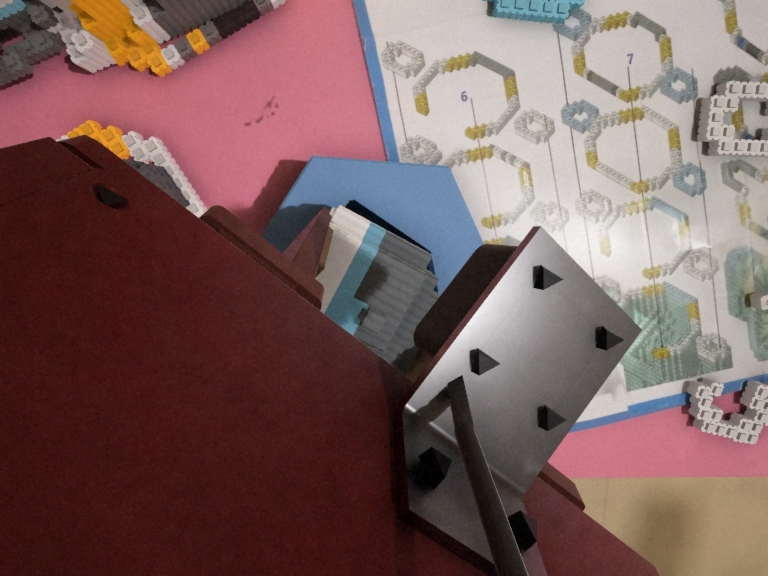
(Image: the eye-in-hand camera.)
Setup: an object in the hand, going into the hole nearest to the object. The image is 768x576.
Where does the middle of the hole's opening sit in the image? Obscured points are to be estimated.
(373, 278)
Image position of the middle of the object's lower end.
(368, 283)
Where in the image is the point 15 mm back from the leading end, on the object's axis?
(370, 291)
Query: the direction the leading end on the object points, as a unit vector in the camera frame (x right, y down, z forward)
[-0.06, -0.19, 0.98]
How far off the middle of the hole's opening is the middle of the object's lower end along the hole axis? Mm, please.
Can't tell exactly when looking along the axis: roughly 0 to 14 mm. A look from the side would settle it.
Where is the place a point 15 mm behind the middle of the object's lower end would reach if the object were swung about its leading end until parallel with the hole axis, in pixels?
(369, 290)
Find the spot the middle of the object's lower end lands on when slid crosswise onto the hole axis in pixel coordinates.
(373, 282)
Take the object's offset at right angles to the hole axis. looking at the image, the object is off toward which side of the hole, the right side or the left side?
the left side
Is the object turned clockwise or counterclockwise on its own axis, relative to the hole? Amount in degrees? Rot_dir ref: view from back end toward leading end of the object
6° counterclockwise
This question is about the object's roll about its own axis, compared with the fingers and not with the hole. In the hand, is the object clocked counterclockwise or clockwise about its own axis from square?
Counterclockwise
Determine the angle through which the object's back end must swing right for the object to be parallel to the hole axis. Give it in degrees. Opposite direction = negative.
-1
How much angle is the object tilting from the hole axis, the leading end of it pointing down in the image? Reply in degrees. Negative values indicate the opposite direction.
-1
